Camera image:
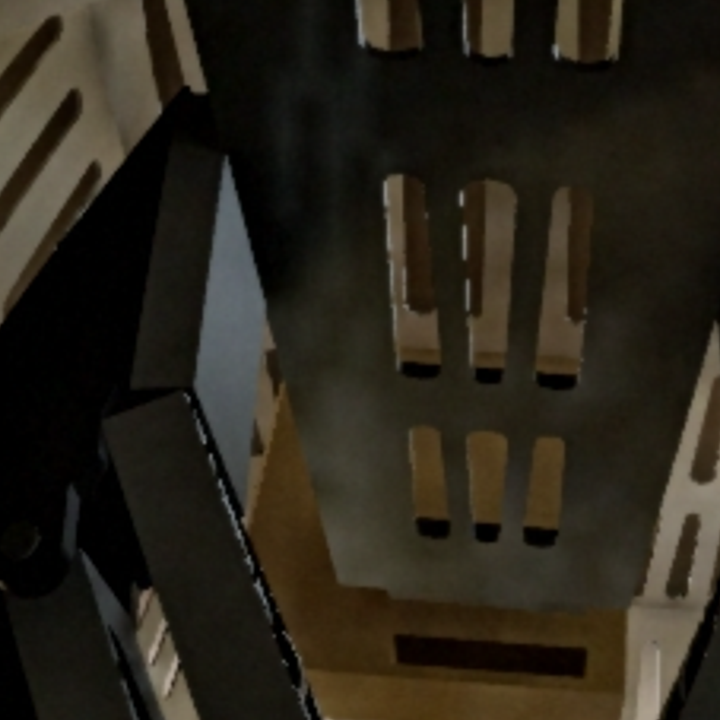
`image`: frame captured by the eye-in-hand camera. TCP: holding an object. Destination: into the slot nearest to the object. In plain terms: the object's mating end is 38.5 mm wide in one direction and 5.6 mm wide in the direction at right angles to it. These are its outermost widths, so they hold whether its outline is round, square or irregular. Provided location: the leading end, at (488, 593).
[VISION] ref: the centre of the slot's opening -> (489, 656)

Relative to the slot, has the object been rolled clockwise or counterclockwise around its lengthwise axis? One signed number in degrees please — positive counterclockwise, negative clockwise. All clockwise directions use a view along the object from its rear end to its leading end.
-0.6

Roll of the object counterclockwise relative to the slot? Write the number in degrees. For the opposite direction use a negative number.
-0.6

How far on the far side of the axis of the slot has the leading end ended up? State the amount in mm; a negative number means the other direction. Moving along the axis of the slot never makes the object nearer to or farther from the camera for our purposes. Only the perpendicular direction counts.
5

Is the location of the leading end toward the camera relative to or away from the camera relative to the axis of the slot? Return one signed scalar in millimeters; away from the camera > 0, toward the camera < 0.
5

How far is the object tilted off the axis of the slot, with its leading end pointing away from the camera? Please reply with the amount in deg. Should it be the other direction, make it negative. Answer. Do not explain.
11.4

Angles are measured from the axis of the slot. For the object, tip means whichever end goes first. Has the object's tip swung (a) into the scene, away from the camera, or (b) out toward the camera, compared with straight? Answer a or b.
a

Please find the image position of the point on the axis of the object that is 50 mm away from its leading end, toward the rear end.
(490, 476)

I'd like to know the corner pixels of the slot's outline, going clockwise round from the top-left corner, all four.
(394, 634), (587, 648), (586, 677), (389, 663)

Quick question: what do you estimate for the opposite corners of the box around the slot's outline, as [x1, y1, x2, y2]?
[389, 634, 587, 677]

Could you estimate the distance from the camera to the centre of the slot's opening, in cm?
25.4 cm

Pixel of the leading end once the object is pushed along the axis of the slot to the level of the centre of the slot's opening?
(487, 634)
